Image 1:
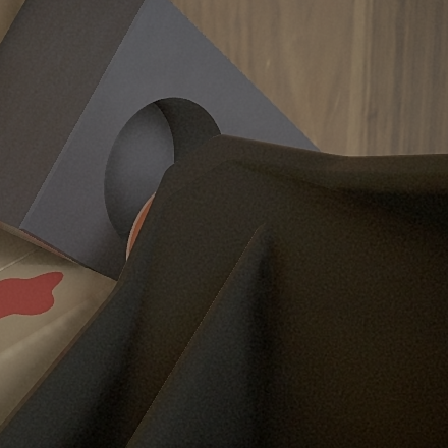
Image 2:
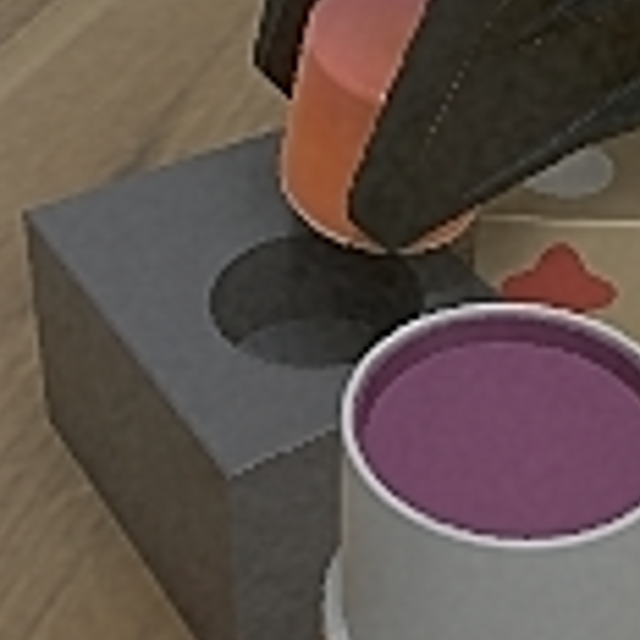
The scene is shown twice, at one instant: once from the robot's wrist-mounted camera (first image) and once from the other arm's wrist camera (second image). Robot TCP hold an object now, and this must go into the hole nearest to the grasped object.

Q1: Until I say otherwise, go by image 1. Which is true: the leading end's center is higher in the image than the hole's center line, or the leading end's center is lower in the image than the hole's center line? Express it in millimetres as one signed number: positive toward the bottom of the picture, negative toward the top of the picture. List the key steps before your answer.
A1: Leading end at (200, 253), hole at (168, 177)
Gap along the axis ≈ 14.4 mm
Pushed straight in, it lands at (146, 233)
Its miss has a component of 60.7 px toward the bottom of the picture
Scale that way ≈ 5.56 px/mm
Offset = 60.7 / 5.56 = 10.9 mm
Answer: 10.9
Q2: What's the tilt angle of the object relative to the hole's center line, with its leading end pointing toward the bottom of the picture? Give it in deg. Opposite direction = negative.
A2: 1
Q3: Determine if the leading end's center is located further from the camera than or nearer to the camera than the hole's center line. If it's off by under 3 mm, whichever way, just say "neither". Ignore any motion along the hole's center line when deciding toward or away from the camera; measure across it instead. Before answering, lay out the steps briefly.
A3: Image 1: leading end at (200, 253), hole at (168, 177)
Image 2: leading end at (380, 177), hole at (317, 296)
Let g be the gap along the axis, d the offset away from image 1's camera, and s the offset downward in image 1
s ≈ 10.9 mm
In image 1 it looks 8.3 mm out along the axis: 0.67 g + 0.74 d - 0.04 s = 8.3
In image 2 it looks 8.6 mm across the axis (right is positive): -0.7 d + 0.72 s = 8.6
Solving: g = 14.2 mm, d = -1.1 mm
Answer: neither
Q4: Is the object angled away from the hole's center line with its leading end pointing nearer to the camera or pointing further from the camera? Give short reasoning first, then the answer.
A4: If it were straight, the object would be seen about 46° from end-on
It's seen about 32° from end-on
Its rear end leans 46 - 32 = 14° nearer to the camera, so its leading end points further from the camera
Answer: further
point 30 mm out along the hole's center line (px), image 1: (297, 211)
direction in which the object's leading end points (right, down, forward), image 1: [-0.44, -0.12, 0.89]
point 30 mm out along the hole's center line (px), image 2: (315, 106)
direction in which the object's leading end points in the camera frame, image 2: [-0.21, 0.76, 0.61]
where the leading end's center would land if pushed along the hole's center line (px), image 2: (379, 263)
